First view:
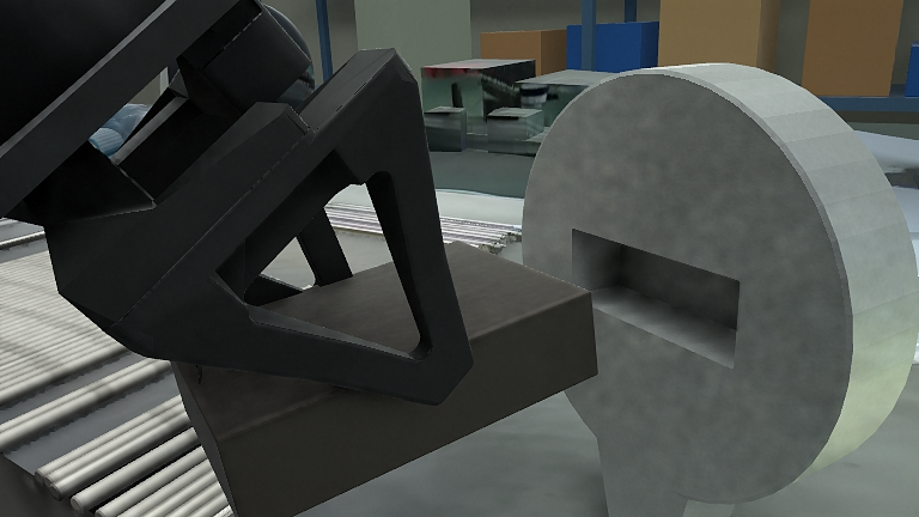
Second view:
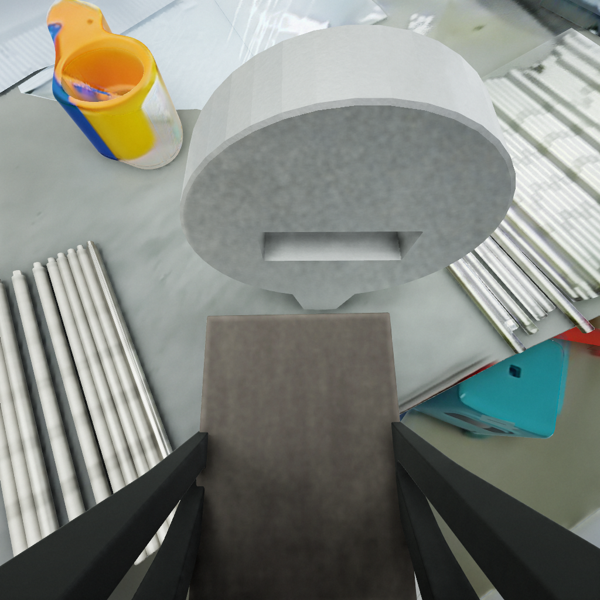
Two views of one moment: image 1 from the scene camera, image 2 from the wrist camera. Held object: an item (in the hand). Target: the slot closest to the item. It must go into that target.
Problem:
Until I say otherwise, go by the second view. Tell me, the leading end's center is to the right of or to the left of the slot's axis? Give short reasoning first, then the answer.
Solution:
Leading end at x=298, y=319, slot at x=335, y=247
Gap along the axis ≈ 33.8 mm
Pushed straight in, it lands at x=298, y=248
Its miss has a component of 37.9 px to the left
Scale that way ≈ 2.18 px/mm
Offset = 37.9 / 2.18 = 17.4 mm
Answer: Left

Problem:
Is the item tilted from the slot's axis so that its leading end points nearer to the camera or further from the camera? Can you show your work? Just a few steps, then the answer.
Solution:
If it were straight, the item would be seen about 75° from end-on
It's seen about 81° from end-on
Its back end leans 81 - 75 = 6° further from the camera, so its leading end points nearer to the camera
Answer: Nearer
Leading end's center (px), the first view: x=521, y=299
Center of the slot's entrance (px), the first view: x=643, y=290
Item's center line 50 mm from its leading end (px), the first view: x=373, y=355
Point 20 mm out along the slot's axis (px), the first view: x=593, y=305
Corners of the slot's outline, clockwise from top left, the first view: x=572, y=228, x=740, y=281, x=733, y=369, x=571, y=297
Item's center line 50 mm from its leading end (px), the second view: x=300, y=450
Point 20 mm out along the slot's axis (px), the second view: x=338, y=288
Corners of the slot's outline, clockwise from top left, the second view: x=256, y=232, x=423, y=231, x=401, y=260, x=263, y=260
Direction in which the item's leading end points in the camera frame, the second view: [-0.02, -0.97, 0.23]
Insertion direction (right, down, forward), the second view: [-0.01, -0.94, 0.33]
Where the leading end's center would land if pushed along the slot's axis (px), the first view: x=605, y=277

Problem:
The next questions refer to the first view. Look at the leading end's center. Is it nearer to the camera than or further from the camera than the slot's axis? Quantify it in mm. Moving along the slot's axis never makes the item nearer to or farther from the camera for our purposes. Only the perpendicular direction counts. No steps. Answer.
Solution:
Further, 15.8 mm

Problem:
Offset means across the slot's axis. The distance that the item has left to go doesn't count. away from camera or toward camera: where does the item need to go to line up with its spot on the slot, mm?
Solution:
toward camera, 15.8 mm
